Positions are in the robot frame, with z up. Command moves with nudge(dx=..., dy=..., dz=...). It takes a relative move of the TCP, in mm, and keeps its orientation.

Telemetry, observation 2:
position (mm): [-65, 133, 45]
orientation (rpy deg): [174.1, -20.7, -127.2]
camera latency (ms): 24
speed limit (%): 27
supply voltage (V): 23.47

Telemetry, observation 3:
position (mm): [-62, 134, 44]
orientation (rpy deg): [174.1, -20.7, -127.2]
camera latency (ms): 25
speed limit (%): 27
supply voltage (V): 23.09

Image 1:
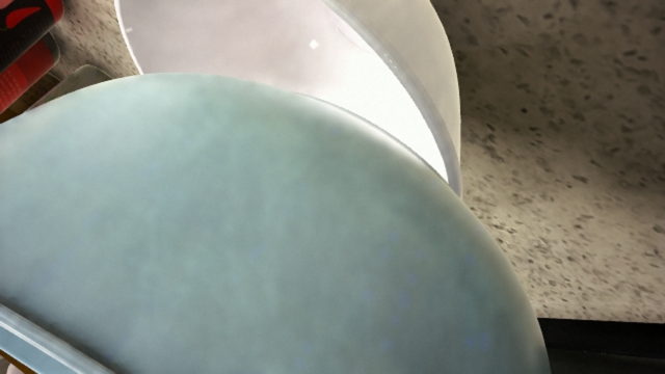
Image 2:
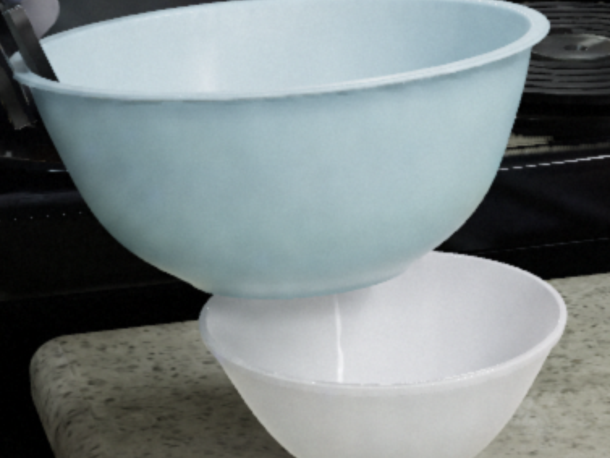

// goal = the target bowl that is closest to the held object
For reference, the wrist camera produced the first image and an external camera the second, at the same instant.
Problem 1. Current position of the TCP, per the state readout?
[-62, 134, 44]
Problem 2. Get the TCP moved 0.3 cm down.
nudge(dx=0, dy=0, dz=-3)
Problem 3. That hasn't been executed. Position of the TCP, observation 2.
[-65, 133, 45]
